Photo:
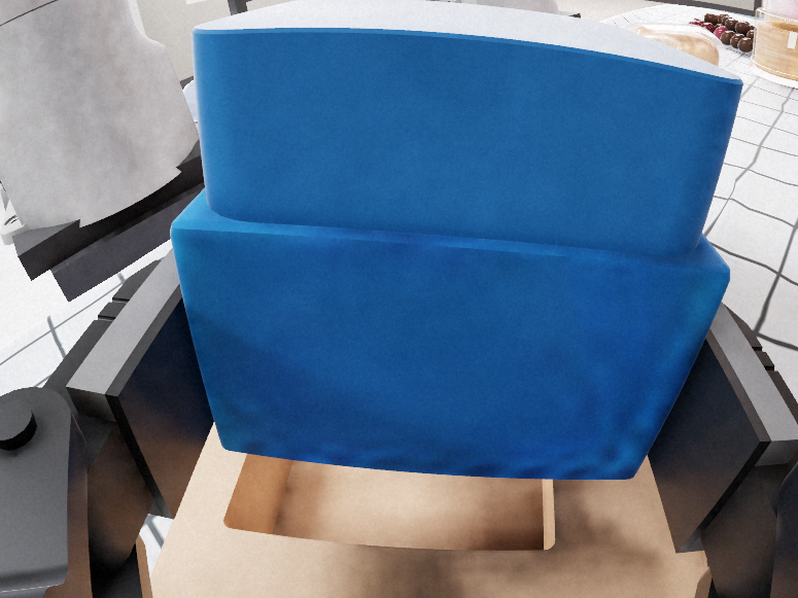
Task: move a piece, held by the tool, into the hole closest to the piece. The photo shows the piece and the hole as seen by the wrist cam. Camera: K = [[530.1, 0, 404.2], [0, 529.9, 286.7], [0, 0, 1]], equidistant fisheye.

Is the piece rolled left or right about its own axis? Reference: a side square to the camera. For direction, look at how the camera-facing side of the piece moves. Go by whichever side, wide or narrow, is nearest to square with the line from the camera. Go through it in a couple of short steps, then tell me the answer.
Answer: Across its lower end, its midline runs from (270, 322) to (598, 347)
Square to the camera, that would run from (272, 317) to (599, 352)
So it's rolled about 3° right
Answer: Right
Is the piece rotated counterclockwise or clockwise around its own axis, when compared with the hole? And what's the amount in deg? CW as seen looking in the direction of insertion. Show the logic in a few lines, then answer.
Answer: Across its lower end, its midline runs from (270, 322) to (598, 347)
Matched to the hole, that would run from (273, 316) to (600, 354)
So it's rolled about 3° counterclockwise
Answer: 3 degrees counterclockwise
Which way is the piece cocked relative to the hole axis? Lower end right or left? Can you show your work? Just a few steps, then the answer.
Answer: Lower end at (436, 336)
50 mm back along its center line: (463, 61)
If it were straight, that would be at (398, 67)
The difference has a component of 67.1 px right
At about 7.11 px/mm, that's 67.1 / 7.11 = 9.4 mm
Its top leans asin(9.4 / 50) = 11° that way, so its lower end points left
Answer: Left
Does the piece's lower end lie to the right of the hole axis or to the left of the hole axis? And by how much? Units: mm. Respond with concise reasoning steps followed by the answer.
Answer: Lower end at (436, 336), hole at (399, 411)
Gap along the axis ≈ 22.7 mm
Pushed straight in, it lands at (445, 412)
Its miss has a component of 45.7 px right
Scale that way ≈ 4.59 px/mm
Offset = 45.7 / 4.59 = 10.0 mm
Answer: 10.0 mm right
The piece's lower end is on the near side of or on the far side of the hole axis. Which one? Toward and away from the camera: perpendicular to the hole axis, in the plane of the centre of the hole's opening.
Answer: Near side
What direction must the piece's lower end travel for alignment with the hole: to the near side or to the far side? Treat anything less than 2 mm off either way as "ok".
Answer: Far side
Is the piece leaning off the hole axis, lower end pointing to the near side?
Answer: Yes
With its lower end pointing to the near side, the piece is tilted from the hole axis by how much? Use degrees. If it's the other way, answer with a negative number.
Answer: 3
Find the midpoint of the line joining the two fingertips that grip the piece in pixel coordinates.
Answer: (442, 303)
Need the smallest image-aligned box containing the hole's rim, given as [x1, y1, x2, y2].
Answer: [220, 311, 555, 549]
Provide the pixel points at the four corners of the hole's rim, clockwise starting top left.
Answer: (300, 316), (539, 311), (555, 549), (220, 526)
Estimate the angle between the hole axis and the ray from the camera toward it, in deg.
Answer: 40
